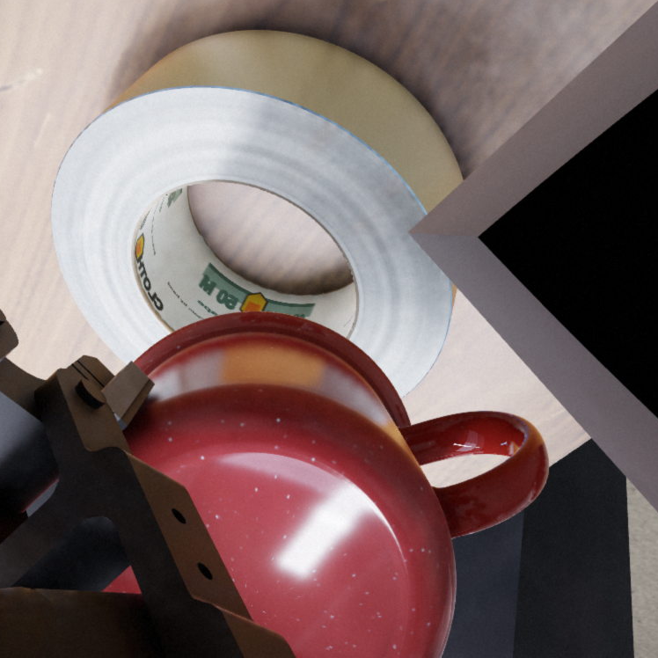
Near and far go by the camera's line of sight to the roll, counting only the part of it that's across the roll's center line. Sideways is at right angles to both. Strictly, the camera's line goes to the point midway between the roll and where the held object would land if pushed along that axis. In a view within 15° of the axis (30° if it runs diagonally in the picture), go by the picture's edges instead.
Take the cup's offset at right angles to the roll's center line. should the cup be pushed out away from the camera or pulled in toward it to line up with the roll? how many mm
pulled in toward the camera, 2.0 mm

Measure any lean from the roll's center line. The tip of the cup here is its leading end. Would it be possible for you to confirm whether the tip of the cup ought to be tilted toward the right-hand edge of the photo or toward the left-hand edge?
It ought to be tilted toward the right-hand edge.

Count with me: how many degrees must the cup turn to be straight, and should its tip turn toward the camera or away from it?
37 degrees, toward the camera.

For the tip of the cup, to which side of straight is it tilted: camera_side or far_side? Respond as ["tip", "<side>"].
["tip", "far_side"]

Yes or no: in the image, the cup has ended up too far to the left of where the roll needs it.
No

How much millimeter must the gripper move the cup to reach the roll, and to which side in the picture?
29.3 mm to the left

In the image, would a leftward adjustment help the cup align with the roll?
Yes
